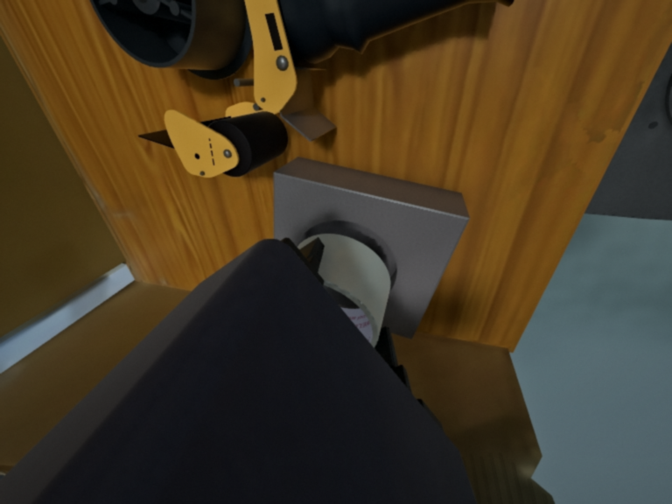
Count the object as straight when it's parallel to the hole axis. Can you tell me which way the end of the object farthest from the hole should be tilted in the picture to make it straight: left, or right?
Right
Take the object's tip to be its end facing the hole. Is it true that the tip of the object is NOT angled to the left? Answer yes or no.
yes
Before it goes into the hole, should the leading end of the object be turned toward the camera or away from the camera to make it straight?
away
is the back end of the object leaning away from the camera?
yes
